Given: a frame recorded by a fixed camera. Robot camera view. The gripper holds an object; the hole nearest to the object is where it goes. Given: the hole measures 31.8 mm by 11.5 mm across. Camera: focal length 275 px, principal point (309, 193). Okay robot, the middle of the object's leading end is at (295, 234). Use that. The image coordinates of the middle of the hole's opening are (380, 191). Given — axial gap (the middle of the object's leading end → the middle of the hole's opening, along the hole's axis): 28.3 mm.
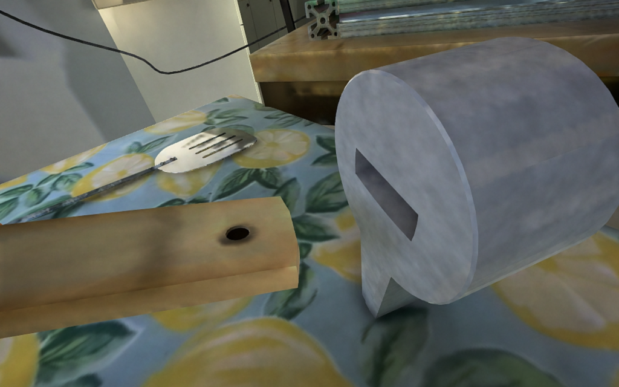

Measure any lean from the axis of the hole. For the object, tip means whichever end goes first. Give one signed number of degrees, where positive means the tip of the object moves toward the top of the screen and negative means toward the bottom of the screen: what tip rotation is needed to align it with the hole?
12
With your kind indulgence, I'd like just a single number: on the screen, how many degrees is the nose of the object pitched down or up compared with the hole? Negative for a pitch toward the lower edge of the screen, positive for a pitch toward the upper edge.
-12°
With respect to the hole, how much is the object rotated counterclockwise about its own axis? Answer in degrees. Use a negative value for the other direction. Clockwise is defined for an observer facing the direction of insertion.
11
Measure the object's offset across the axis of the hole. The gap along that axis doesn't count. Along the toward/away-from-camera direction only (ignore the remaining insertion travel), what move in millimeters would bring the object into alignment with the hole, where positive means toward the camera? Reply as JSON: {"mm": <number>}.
{"mm": -9.6}
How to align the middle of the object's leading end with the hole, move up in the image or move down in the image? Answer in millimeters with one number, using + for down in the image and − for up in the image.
-3.0
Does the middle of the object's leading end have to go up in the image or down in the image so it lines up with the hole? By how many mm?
up, 3.0 mm
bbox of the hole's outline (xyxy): [355, 148, 417, 240]
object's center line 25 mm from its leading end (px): (181, 249)
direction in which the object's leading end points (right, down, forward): [0.98, -0.10, 0.19]
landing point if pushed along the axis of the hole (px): (400, 196)
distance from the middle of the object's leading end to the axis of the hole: 10.0 mm
